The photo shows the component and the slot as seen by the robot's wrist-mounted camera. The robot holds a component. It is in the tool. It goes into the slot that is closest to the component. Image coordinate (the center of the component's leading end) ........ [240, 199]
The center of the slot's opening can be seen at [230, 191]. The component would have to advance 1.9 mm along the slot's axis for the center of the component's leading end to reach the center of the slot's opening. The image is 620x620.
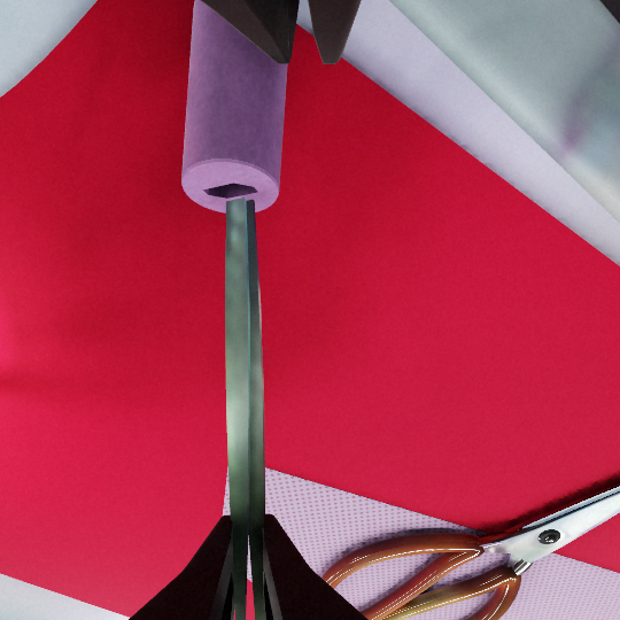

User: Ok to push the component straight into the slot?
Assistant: Not yet. Swing the component's back end 6° to the left and 6° nearer to the camera, pivoting on its leading end. Move the component 2.4 mm to the left. Then slide it straight in.
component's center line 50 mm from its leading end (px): [245, 409]
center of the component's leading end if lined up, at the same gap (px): [229, 199]
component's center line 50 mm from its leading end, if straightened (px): [225, 409]
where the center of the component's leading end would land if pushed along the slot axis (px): [240, 191]
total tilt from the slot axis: 8°
